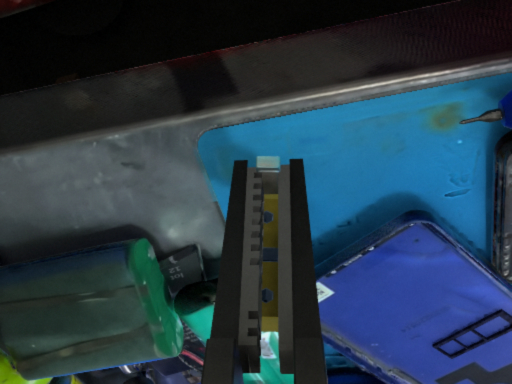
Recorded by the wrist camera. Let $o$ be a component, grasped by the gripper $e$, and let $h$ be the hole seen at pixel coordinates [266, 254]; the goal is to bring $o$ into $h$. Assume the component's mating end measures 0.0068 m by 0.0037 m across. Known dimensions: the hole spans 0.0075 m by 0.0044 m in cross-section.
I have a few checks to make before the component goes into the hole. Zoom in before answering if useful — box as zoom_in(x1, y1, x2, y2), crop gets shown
zoom_in(190, 130, 340, 280)
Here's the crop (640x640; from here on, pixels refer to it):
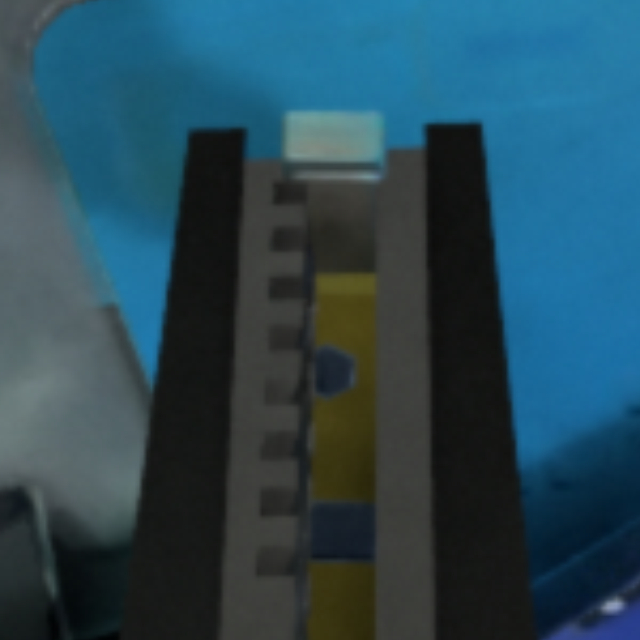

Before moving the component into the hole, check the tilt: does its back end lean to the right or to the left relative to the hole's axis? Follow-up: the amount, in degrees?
Left, 1°

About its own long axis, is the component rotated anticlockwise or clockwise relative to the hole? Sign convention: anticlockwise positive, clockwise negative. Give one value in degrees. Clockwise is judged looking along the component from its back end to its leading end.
0

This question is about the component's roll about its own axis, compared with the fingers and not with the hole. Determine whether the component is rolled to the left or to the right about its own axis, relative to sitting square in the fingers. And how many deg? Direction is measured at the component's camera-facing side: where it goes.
0°

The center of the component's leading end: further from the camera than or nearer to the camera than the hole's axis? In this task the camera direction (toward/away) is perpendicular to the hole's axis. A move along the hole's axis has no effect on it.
Further

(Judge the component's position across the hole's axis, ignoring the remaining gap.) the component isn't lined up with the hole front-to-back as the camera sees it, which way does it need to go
forward, toward the camera
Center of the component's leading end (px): [341, 255]
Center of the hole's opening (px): [325, 531]
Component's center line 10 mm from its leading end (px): [344, 161]
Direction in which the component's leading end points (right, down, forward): [0.00, 0.57, 0.82]
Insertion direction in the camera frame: [-0.01, 0.57, 0.82]
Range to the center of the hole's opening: 17.6 cm
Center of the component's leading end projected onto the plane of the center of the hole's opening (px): [331, 429]
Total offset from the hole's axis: 8 mm
